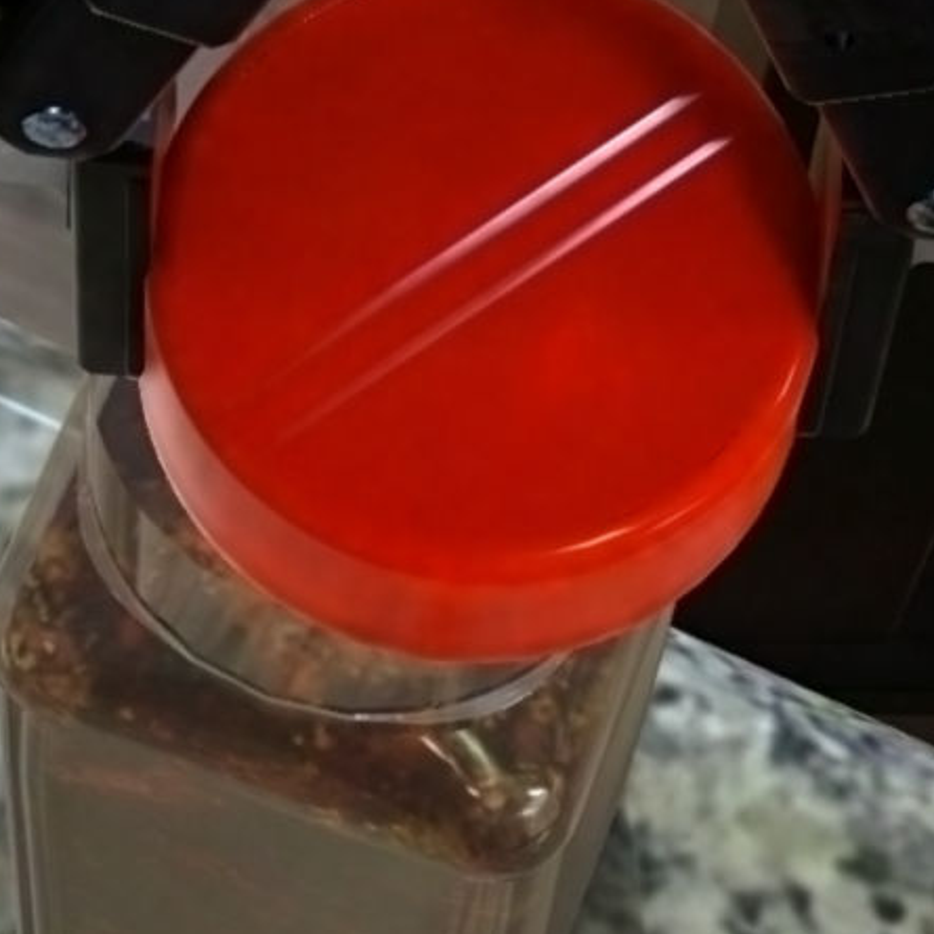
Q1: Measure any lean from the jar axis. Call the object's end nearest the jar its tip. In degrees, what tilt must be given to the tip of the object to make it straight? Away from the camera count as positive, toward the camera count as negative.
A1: -3°
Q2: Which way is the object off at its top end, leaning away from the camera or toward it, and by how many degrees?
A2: Toward the camera, 3°
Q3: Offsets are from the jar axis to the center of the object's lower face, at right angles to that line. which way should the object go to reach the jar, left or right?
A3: left
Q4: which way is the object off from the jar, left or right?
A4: right
